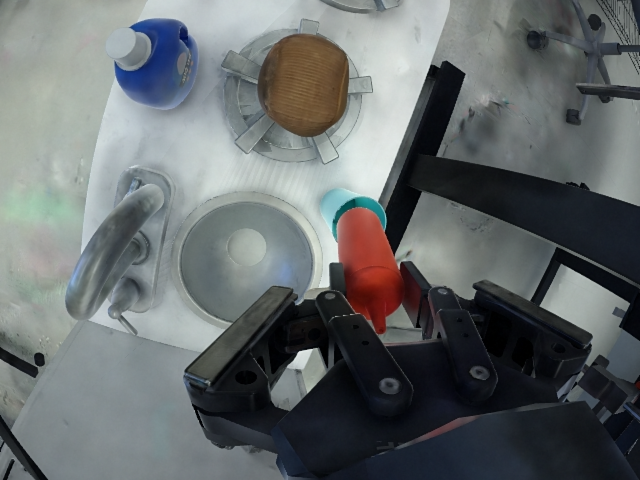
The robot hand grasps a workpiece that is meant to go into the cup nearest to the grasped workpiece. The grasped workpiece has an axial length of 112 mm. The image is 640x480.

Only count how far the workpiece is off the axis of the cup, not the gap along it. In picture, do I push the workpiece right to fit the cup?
Yes
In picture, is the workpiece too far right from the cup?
No
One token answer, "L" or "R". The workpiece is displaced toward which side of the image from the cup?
L
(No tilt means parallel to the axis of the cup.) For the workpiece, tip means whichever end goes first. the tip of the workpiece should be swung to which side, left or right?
left
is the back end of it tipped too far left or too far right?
left
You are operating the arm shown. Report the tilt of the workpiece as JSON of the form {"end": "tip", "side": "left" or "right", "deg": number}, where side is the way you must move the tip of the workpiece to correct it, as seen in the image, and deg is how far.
{"end": "tip", "side": "left", "deg": 14}
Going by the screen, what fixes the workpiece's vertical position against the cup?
Bring it lower
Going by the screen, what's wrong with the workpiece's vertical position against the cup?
It's high
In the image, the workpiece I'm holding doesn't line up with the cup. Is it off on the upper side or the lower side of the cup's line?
upper
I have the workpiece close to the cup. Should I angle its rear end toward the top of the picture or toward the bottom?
Top
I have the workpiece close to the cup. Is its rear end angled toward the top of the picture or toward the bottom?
Bottom
